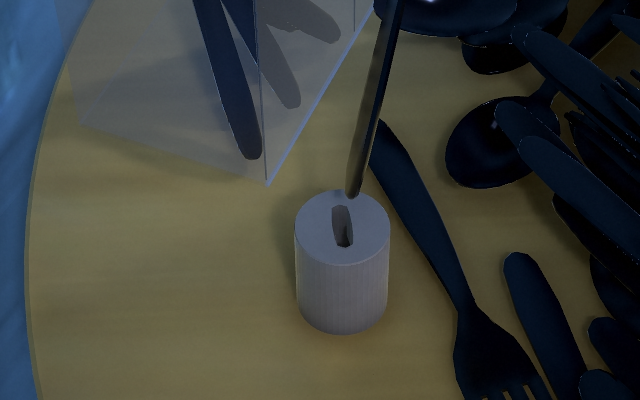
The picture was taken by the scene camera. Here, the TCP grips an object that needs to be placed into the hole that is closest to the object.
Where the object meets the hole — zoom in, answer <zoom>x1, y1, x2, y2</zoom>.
<zoom>220, 60, 450, 290</zoom>
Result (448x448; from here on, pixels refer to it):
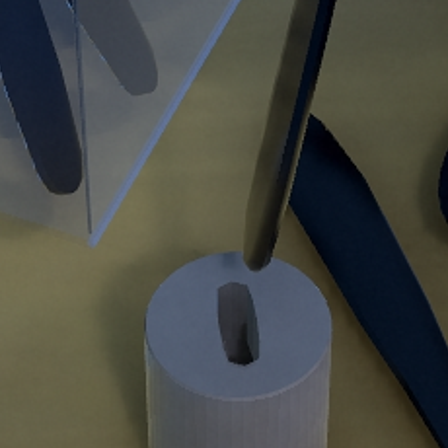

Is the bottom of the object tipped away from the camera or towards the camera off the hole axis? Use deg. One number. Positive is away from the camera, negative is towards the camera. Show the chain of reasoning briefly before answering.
If it were straight, the object would be seen about 39° from end-on
It's seen about 43° from end-on
Its rear end leans 43 - 39 = 4° away from the camera, so its bottom points towards the camera
So: -4

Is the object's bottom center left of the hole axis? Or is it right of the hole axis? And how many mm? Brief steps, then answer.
Bottom at x=252, y=259, hole at x=238, y=323
Gap along the axis ≈ 13.9 mm
Pushed straight in, it lands at x=251, y=319
Its miss has a component of 13.9 px right
Scale that way ≈ 6.86 px/mm
Offset = 13.9 / 6.86 = 2.0 mm
So: 2.0 mm right

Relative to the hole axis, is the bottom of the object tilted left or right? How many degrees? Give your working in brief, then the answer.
Bottom at x=252, y=259
30 mm back along its center line: x=287, y=110
If it were straight, that would be at x=253, y=118
The difference has a component of 33.5 px right
At about 7.45 px/mm, that's 33.5 / 7.45 = 4.5 mm
Its rear end leans asin(4.5 / 30) = 9° that way, so its bottom points left
So: 9 deg left

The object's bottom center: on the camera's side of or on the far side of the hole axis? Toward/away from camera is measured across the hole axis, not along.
far side

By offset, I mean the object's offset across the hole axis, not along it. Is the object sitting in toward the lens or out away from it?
out
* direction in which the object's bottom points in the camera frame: [-0.14, 0.66, 0.73]
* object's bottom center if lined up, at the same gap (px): x=238, y=263
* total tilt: 9 deg
